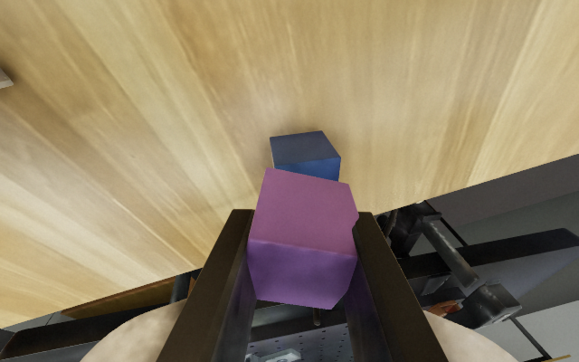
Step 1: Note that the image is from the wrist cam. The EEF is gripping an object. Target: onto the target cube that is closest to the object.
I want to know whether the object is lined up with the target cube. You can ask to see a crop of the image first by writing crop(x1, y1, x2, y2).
crop(180, 100, 410, 330)
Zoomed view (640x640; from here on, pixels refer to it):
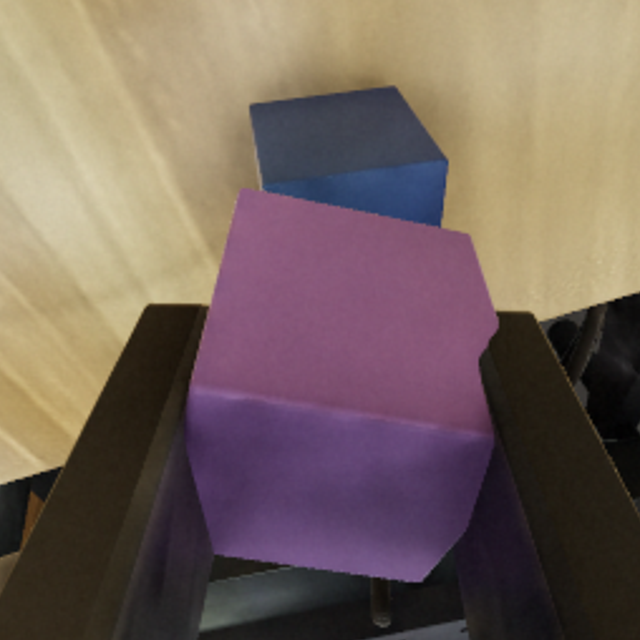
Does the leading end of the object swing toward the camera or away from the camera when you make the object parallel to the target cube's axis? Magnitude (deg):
Toward, 4°
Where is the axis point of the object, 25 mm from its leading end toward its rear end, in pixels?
(327, 499)
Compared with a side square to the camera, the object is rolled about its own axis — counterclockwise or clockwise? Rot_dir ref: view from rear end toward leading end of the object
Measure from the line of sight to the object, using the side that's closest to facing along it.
Clockwise
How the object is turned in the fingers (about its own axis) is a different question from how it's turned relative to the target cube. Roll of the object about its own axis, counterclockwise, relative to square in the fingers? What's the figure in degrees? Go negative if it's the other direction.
-13
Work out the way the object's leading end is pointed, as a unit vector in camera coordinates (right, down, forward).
[0.04, -0.60, 0.80]
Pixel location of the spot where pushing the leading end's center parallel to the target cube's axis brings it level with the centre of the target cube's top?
(310, 222)
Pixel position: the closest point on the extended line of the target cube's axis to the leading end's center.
(384, 314)
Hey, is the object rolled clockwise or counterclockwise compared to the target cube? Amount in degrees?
Clockwise, 16°
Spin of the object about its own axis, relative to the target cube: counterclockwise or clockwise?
Clockwise
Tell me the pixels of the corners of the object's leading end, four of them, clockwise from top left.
(239, 183), (472, 231), (398, 375), (211, 342)
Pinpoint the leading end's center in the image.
(329, 292)
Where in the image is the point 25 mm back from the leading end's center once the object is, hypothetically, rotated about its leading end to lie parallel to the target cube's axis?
(386, 497)
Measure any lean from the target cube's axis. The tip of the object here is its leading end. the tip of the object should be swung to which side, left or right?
left
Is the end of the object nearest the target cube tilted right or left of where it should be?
right
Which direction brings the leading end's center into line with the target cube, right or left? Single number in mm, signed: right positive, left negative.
5.5
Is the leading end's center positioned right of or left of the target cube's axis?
Left
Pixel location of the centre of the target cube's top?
(358, 245)
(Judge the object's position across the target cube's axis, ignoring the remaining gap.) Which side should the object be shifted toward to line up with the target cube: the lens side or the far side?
the far side
